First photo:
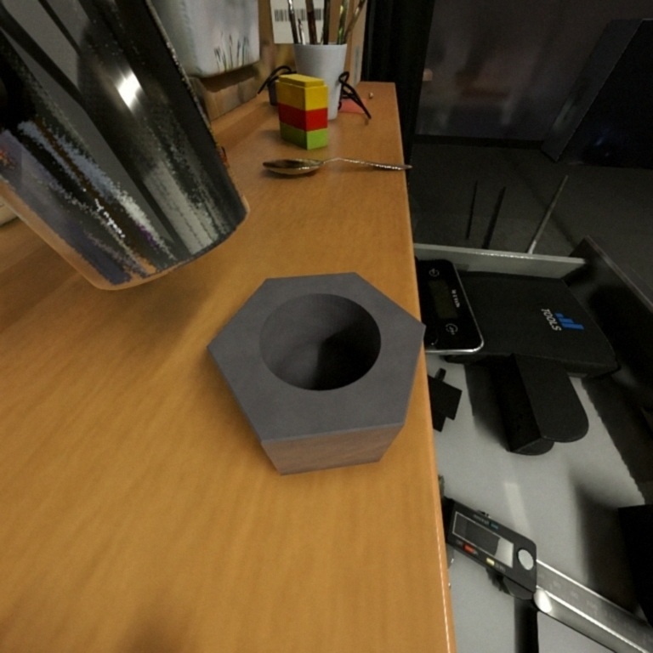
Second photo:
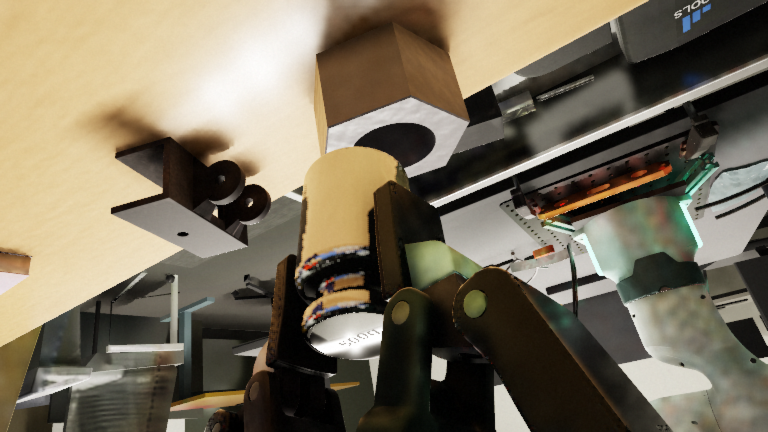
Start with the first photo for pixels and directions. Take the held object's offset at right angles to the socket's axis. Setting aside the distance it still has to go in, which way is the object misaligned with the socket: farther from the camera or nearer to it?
Farther

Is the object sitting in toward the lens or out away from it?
out

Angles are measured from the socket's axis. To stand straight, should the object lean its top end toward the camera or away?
toward

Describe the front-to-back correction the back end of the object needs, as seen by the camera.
Leaning toward the camera

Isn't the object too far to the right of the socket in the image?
No

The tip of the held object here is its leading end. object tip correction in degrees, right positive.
-14
